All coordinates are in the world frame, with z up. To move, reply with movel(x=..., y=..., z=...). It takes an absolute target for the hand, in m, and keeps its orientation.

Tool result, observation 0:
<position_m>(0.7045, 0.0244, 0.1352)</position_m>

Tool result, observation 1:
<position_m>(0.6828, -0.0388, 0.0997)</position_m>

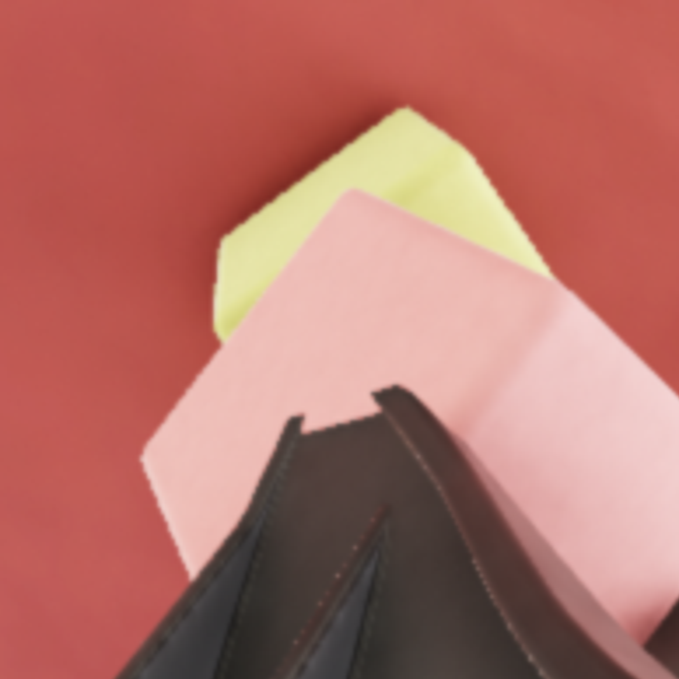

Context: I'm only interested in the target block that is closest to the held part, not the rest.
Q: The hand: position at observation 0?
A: (0.7045, 0.0244, 0.1352)
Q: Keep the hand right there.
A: movel(x=0.6828, y=-0.0388, z=0.0997)
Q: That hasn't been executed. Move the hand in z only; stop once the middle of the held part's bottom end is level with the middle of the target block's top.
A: movel(x=0.6828, y=-0.0388, z=0.0874)
